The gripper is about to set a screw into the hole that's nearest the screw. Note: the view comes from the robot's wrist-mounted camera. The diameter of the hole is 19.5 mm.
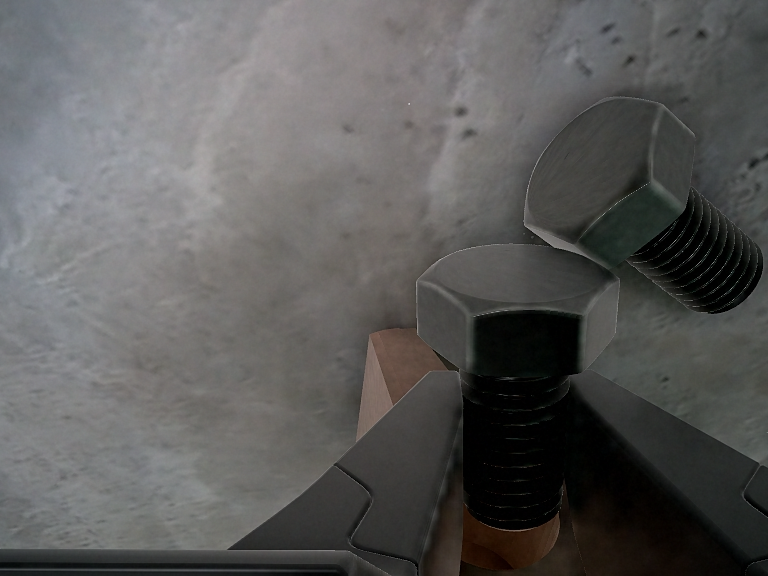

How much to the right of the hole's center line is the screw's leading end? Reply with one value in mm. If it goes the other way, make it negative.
2.7

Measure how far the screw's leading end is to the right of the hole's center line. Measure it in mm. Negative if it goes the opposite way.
2.7

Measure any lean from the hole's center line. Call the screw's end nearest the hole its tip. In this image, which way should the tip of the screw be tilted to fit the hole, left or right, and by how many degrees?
Left, 12 degrees

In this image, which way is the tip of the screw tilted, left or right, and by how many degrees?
Right, 12 degrees

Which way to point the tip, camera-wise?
Away from the camera.

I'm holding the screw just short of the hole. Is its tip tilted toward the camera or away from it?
Toward the camera.

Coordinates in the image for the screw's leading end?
(511, 503)

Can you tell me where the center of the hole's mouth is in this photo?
(489, 508)

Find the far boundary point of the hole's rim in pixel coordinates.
(504, 459)

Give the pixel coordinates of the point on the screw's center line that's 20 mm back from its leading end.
(516, 372)

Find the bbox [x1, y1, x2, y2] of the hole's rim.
[419, 454, 559, 570]

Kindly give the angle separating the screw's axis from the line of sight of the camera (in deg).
53

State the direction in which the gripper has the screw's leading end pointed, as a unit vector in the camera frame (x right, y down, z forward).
[0.03, 0.93, 0.37]

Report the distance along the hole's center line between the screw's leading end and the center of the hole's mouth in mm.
1.9 mm

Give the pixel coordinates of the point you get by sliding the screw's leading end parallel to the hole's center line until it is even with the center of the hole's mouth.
(508, 512)

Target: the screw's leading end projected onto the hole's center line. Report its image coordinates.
(491, 499)

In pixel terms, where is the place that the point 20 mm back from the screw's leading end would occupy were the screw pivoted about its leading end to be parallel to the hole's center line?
(544, 396)
